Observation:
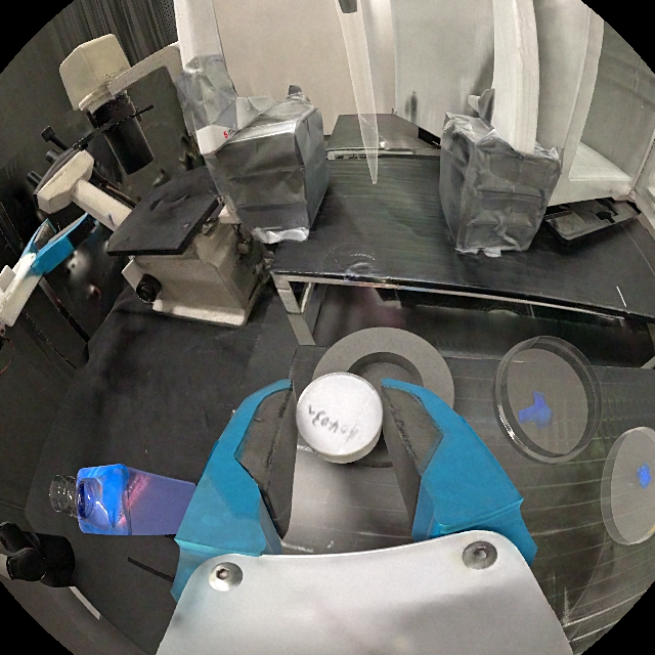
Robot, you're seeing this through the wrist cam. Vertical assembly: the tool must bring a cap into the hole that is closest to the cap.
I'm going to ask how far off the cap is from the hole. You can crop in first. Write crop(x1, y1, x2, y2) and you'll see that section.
crop(230, 250, 500, 520)
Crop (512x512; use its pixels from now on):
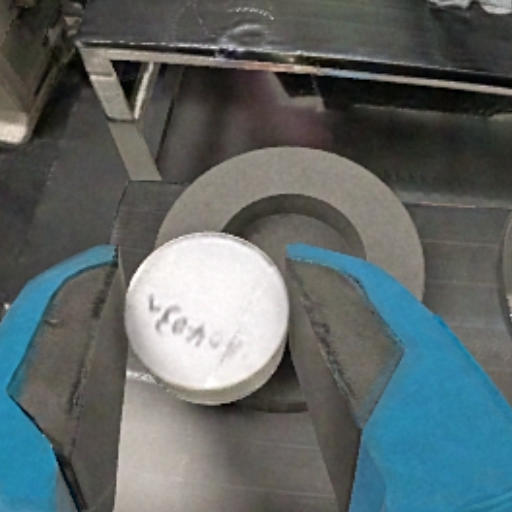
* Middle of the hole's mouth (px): (289, 262)
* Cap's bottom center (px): (211, 330)
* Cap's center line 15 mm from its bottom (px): (207, 317)
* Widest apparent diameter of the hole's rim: 155 px
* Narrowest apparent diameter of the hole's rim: 145 px
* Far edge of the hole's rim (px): (283, 193)
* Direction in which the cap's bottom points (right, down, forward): [0.11, 0.53, 0.84]
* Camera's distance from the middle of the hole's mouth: 15.9 cm
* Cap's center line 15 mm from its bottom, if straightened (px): (206, 315)
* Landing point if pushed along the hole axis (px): (213, 334)
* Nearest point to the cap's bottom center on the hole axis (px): (290, 256)
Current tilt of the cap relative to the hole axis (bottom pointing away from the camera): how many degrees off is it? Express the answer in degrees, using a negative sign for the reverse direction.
1.4
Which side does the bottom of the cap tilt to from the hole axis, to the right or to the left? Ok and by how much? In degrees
1.1° left
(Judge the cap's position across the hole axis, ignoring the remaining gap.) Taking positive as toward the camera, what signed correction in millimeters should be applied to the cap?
-20.3 mm
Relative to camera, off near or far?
Near
